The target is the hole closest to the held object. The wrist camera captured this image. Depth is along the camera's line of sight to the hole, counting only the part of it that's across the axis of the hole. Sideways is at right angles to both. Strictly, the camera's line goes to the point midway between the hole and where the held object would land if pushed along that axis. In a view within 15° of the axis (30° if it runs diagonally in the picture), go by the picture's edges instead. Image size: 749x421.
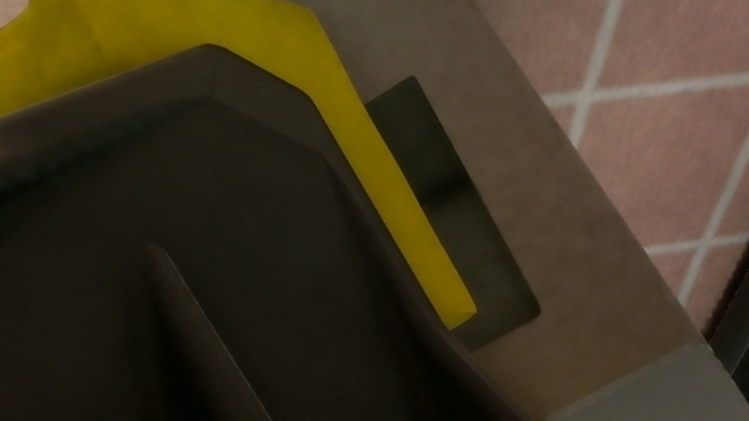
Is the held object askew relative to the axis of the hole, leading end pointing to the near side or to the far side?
far side

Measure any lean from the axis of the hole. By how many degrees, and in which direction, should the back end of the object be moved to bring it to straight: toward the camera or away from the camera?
14.3°, away from the camera

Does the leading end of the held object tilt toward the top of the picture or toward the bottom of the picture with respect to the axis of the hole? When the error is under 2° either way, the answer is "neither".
up

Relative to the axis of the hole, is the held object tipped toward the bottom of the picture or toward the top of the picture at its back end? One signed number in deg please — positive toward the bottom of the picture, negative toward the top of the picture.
22.5

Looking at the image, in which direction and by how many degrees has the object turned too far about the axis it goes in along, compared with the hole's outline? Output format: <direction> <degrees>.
clockwise 3.9

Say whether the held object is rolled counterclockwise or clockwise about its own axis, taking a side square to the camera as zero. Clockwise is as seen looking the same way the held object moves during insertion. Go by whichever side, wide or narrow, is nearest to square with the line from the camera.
counterclockwise
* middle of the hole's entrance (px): [330, 261]
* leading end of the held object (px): [267, 239]
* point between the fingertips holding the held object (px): [127, 190]
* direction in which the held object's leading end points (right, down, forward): [0.67, 0.14, 0.73]
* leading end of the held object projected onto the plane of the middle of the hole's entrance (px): [318, 284]
